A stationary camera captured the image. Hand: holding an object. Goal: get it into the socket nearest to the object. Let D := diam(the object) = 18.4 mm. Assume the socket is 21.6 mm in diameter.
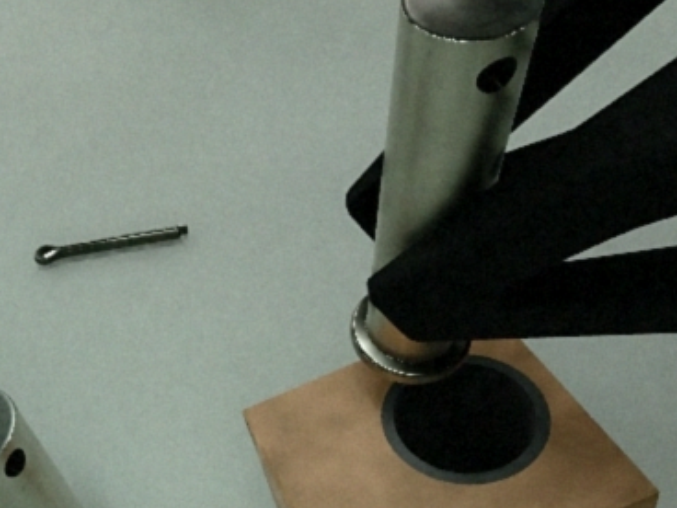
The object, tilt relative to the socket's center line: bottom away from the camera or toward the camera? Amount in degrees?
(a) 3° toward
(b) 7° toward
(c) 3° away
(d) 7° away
d

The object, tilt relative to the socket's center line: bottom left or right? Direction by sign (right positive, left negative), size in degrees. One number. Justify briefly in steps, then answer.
Bottom at x=409, y=335
50 mm back along its center line: x=452, y=96
If it were straight, that would be at x=379, y=68
The difference has a component of 71.0 px right
At about 9.22 px/mm, that's 71.0 / 9.22 = 7.7 mm
Its back end leans asin(7.7 / 50) = 9° that way, so its bottom points left
Answer: -9

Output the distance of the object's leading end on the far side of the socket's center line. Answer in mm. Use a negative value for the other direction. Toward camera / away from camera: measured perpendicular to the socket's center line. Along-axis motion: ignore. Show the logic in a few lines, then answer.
Bottom at x=409, y=335, socket at x=462, y=415
Gap along the axis ≈ 12.6 mm
Pushed straight in, it lands at x=414, y=383
Its miss has a component of 33.8 px away from the camera
Scale that way ≈ 4.91 px/mm
Offset = 33.8 / 4.91 = 6.9 mm
Answer: 6.9

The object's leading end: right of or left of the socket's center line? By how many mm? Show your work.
Bottom at x=409, y=335, socket at x=462, y=415
Gap along the axis ≈ 12.6 mm
Pushed straight in, it lands at x=414, y=383
Its miss has a component of 45.8 px left
Scale that way ≈ 6.39 px/mm
Offset = 45.8 / 6.39 = 7.2 mm
Answer: 7.2 mm left

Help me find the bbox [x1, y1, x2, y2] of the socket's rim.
[393, 363, 536, 473]

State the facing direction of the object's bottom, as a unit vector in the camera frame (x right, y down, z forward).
[0.18, 0.58, 0.80]

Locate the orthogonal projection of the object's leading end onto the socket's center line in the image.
x=460, y=367

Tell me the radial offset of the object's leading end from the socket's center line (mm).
9.9
